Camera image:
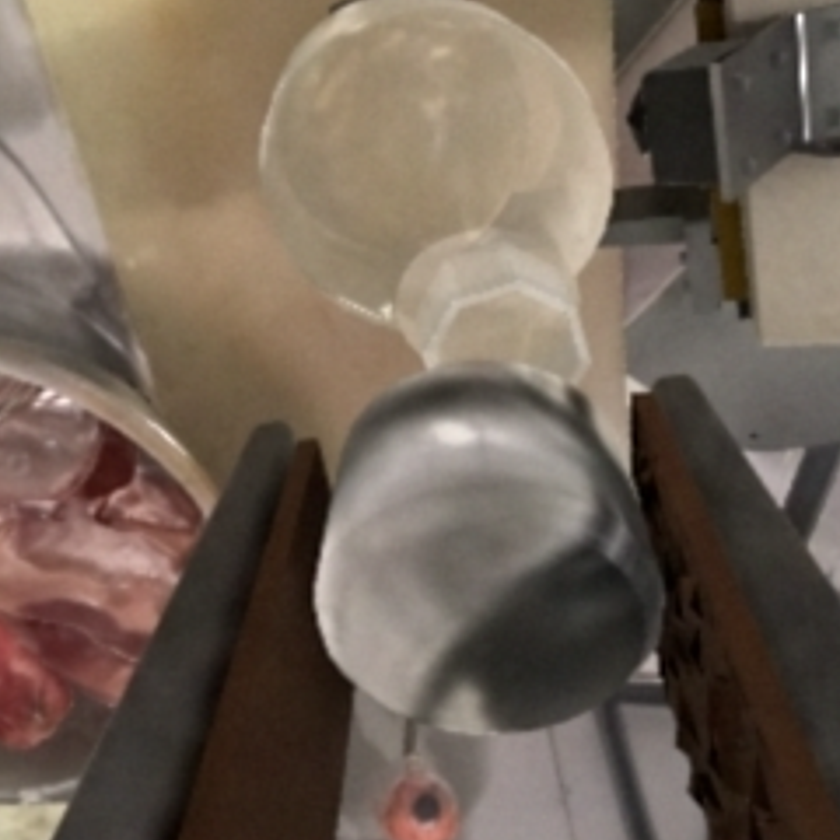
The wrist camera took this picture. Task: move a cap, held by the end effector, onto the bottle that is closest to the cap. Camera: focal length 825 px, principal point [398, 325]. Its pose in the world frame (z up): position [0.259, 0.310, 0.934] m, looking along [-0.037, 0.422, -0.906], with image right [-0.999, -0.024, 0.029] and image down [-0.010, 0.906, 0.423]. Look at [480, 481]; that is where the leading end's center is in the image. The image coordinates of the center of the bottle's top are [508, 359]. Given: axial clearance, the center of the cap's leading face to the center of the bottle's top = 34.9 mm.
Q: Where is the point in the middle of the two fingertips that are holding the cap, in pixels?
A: [483, 513]
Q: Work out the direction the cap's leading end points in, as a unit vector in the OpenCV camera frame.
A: [0.05, -0.49, 0.87]
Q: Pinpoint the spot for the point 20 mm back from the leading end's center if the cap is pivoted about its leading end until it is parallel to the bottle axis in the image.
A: [509, 624]
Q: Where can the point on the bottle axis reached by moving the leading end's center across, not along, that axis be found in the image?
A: [556, 510]
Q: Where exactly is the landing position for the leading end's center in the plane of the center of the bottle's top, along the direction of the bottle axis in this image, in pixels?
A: [451, 336]
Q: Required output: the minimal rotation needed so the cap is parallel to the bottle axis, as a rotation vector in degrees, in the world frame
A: [5, -5, 0]
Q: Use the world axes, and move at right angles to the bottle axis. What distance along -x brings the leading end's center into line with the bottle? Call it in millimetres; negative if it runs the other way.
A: 8.4
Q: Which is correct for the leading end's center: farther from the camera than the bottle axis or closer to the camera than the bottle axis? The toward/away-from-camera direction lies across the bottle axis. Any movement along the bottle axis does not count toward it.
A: closer
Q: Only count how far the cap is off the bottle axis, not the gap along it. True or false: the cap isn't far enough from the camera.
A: True
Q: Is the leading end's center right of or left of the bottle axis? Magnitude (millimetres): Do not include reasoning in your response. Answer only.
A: left, 7.0 mm
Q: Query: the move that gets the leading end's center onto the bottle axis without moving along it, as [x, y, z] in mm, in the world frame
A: [-8.4, 3.7, 0.0]
